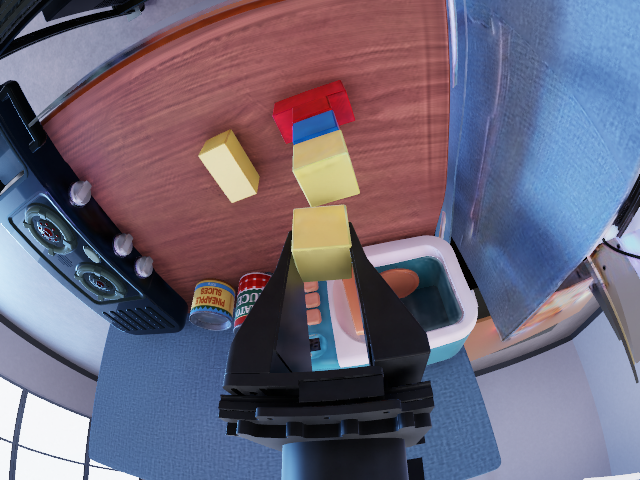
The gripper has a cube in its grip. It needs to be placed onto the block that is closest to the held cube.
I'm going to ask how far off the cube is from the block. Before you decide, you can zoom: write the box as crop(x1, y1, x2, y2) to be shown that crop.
crop(220, 130, 410, 320)
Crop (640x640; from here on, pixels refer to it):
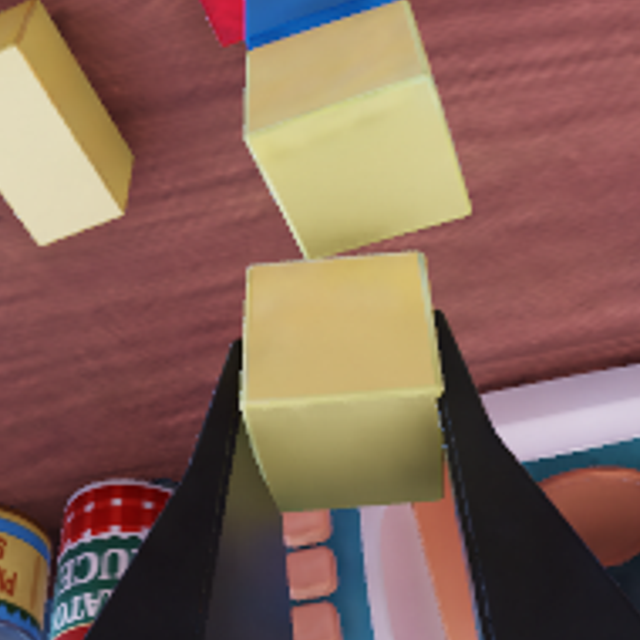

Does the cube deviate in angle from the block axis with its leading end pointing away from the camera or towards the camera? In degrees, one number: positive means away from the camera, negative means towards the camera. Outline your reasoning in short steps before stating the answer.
If it were straight, the cube would be seen about 44° from end-on
It's seen about 46° from end-on
Its back end leans 46 - 44 = 2° away from the camera, so its leading end points towards the camera
Answer: -2

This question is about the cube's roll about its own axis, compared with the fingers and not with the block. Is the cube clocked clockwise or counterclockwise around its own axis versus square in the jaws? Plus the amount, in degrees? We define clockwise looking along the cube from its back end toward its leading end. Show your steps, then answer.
Across its leading end, its midline runs from (258, 325) to (427, 311)
Square in the fingers, that would run from (260, 331) to (426, 305)
So it's rolled about 6° clockwise
Answer: 6° clockwise

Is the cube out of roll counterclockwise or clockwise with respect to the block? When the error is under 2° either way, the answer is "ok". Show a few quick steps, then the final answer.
Across its leading end, its midline runs from (258, 325) to (427, 311)
Matched to the block, that would run from (264, 338) to (424, 297)
So it's rolled about 14° clockwise
Answer: clockwise

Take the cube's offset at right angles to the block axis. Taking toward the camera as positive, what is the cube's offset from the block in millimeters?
-23.0 mm

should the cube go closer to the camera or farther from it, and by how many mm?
closer to the camera, 23.0 mm

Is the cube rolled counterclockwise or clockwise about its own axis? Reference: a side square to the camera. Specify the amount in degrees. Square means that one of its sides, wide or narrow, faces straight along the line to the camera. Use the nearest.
3° counterclockwise
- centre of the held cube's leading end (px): (342, 318)
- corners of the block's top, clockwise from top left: (240, 135), (431, 73), (477, 215), (305, 267)
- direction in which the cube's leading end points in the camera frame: [-0.03, -0.76, 0.65]
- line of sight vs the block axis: 36°
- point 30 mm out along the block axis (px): (382, 302)
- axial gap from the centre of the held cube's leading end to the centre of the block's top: 8.5 mm
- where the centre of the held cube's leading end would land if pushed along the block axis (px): (339, 285)
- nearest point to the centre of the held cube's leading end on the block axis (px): (368, 208)
